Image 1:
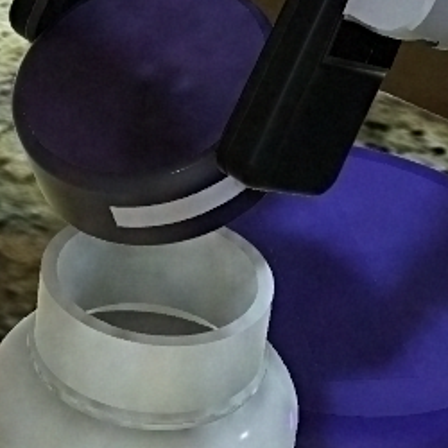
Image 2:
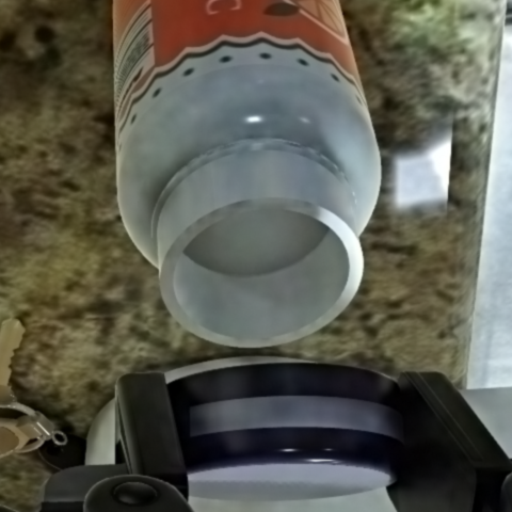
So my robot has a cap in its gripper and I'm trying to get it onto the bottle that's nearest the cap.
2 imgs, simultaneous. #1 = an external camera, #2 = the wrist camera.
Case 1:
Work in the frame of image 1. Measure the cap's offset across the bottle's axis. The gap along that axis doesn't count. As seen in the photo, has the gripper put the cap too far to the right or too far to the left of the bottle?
It has put it too far to the left.
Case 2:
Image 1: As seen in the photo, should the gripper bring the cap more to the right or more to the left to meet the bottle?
It should bring it more to the right.
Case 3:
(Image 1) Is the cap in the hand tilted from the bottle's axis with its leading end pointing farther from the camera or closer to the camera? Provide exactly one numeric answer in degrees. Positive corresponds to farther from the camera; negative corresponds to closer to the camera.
+20
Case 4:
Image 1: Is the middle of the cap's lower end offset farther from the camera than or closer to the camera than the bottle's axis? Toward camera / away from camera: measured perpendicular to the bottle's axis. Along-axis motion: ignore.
Closer
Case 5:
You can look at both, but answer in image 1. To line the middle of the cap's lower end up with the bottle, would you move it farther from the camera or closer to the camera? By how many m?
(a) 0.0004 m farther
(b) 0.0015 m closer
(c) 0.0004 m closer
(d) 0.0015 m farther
d
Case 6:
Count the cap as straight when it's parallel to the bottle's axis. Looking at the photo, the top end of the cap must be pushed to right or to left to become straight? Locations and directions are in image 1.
right
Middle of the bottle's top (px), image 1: (158, 273)
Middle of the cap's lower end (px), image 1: (166, 137)
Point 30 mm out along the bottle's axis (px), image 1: (179, 107)
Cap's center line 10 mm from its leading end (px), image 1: (151, 94)
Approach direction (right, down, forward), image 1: [-0.13, 0.85, 0.51]
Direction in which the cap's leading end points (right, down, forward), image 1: [0.19, 0.63, 0.75]
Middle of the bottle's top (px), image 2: (261, 278)
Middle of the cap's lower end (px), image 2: (274, 394)
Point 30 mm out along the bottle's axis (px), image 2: (279, 408)
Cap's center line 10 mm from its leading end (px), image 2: (277, 455)
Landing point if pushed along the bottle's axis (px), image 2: (259, 286)
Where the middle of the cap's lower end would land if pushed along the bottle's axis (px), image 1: (148, 278)
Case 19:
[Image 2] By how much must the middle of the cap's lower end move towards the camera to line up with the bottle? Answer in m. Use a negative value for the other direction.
+0.0019
